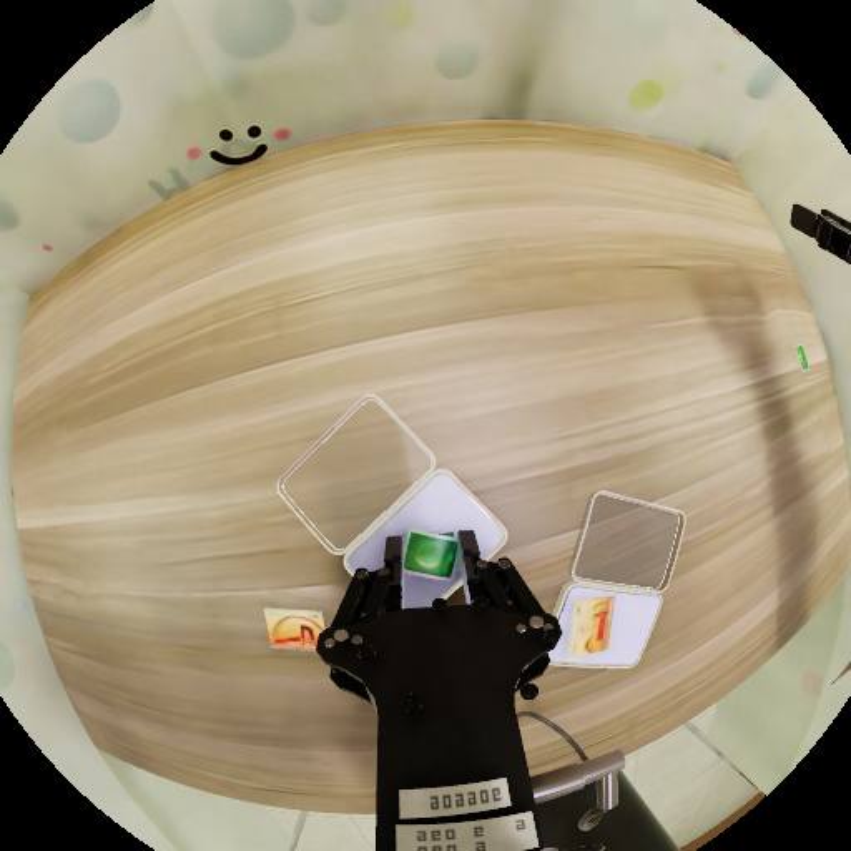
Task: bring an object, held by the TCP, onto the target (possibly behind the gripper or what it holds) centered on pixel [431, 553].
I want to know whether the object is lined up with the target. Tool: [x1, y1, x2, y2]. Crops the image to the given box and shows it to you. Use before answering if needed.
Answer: [330, 440, 500, 610]
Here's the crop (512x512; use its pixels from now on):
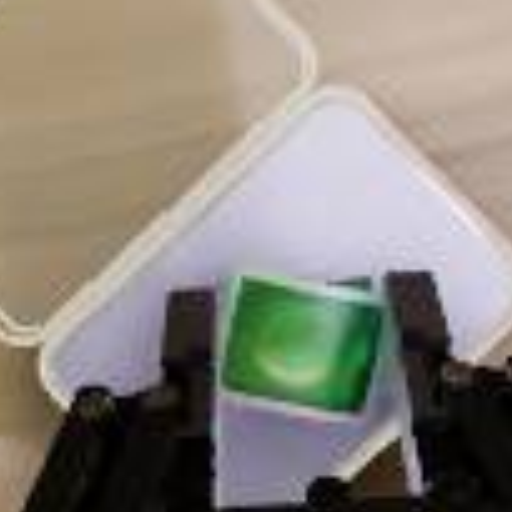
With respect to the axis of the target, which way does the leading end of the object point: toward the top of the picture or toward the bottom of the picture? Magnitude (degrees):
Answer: Hard to tell from this view: somewhere between 25° up and 8° down. I'd look again from closer, or from another side.
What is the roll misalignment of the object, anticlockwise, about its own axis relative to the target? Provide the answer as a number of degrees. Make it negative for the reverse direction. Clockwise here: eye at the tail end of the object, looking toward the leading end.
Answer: -19
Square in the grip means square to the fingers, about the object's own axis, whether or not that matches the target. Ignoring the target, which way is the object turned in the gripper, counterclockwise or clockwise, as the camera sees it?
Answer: It's turned clockwise in the gripper.
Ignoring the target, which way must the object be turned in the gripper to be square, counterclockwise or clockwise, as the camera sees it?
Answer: It must be turned counterclockwise in the gripper.
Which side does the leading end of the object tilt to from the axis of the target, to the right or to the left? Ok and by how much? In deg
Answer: Hard to tell from this view: somewhere between 6° left and 26° right. A closer look or another angle would help.
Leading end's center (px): [302, 346]
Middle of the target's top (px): [304, 340]
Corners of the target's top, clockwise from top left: [214, 282], [379, 264], [393, 394], [230, 412]
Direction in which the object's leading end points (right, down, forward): [-0.01, 0.16, 0.99]
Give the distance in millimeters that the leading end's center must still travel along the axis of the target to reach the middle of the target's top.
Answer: Can't tell exactly from nearly end-on: about 0 to 12 mm. A look from the side would help.
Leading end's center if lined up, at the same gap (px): [304, 345]
